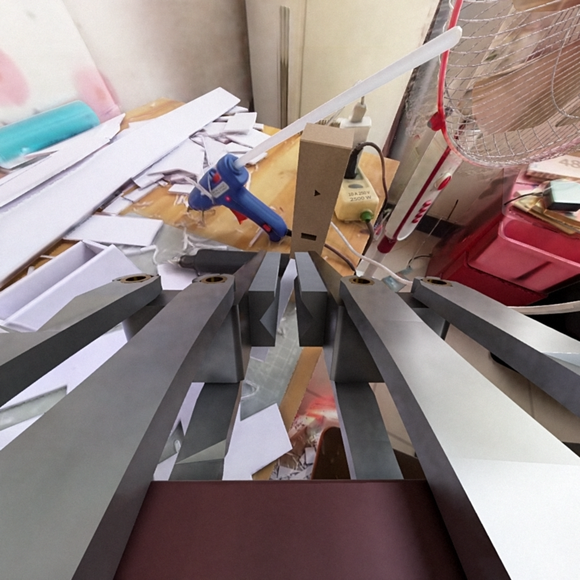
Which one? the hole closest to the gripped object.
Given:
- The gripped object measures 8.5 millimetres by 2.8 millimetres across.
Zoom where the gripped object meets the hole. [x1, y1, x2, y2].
[250, 210, 350, 310]
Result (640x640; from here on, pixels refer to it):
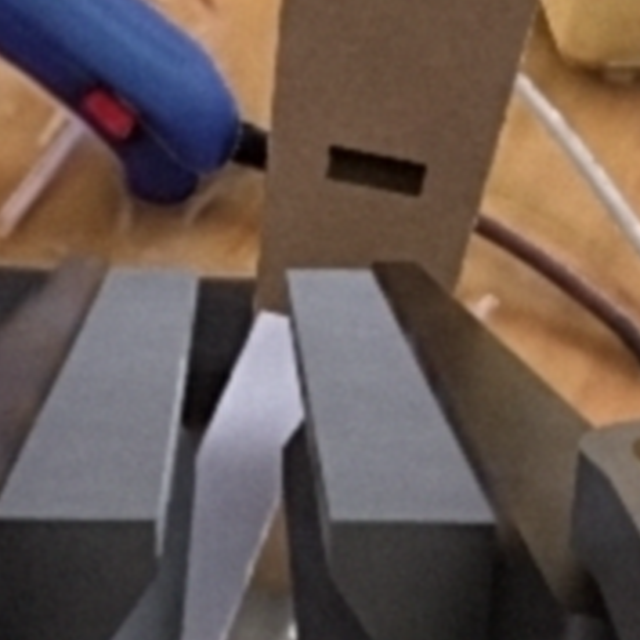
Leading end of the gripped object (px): [299, 329]
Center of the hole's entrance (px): [375, 171]
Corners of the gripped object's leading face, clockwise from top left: [260, 309], [341, 330], [338, 350], [259, 328]
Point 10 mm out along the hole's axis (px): [358, 239]
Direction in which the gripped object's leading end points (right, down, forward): [0.31, -0.77, 0.57]
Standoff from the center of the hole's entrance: 20.6 mm
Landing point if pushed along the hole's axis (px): [338, 185]
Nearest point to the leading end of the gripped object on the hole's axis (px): [339, 317]

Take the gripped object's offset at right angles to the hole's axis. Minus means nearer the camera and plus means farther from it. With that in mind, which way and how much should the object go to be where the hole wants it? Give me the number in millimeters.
-3.3 mm

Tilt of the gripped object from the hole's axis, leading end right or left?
Right

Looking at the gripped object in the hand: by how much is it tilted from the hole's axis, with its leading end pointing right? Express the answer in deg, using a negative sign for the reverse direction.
+6

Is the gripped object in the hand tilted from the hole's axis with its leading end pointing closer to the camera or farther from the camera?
Farther

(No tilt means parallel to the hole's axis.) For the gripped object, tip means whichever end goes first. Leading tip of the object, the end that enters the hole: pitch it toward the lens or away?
Toward the lens
